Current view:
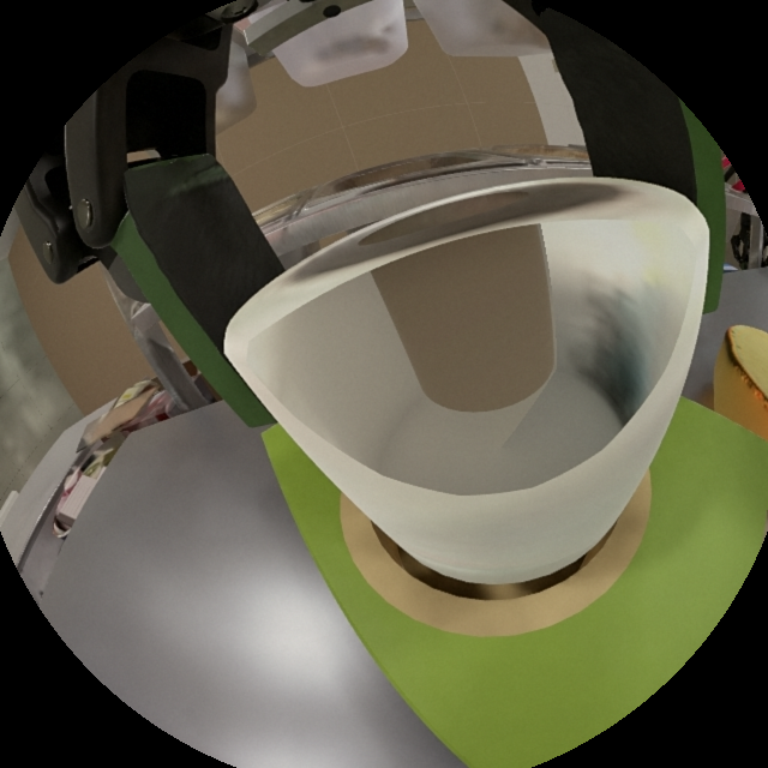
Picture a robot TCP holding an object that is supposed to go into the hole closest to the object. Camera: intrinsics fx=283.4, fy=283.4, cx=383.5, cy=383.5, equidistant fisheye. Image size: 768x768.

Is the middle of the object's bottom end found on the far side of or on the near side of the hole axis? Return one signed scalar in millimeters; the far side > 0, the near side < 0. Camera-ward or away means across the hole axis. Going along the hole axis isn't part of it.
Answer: 0
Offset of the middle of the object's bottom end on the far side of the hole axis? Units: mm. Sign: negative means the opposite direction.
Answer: 0
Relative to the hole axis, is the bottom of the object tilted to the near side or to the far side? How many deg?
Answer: 3.8° to the far side
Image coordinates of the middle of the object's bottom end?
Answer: (501,447)
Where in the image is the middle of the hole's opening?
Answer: (496,463)
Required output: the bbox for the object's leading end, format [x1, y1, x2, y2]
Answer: [377, 363, 631, 583]
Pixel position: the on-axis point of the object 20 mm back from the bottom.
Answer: (488,376)
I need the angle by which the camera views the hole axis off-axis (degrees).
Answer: 36.9
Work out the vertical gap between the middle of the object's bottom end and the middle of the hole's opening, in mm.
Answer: 6
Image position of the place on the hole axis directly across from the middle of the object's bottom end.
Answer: (495,446)
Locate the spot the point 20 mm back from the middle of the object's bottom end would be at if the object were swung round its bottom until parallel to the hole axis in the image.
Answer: (498,370)
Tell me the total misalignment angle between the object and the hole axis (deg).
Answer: 6.3
